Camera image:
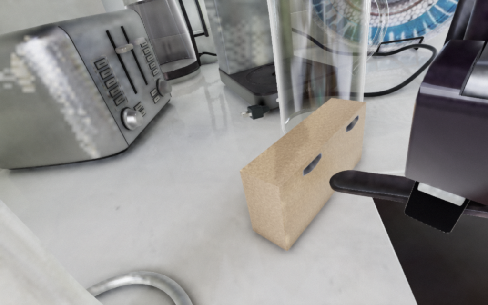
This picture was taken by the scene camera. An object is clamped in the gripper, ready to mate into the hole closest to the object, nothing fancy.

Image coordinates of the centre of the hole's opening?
[312, 165]

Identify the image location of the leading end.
[331, 178]

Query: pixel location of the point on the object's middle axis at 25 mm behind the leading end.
[366, 184]

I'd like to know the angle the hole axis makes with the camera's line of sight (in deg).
66

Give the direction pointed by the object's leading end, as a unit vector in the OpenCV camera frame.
[-0.66, -0.09, 0.74]

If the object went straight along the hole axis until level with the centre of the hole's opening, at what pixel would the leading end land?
[306, 169]

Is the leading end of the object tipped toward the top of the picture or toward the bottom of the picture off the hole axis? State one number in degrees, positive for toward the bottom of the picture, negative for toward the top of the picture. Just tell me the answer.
8

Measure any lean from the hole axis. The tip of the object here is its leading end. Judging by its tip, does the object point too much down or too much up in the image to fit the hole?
down

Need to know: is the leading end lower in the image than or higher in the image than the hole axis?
Lower

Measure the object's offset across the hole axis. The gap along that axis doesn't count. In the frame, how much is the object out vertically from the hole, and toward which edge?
5.0 mm, toward the bottom edge

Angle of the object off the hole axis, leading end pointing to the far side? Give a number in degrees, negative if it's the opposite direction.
9

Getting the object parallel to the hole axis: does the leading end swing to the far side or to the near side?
Near side

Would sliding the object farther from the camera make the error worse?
No

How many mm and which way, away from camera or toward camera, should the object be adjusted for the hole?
8.6 mm away from the camera.
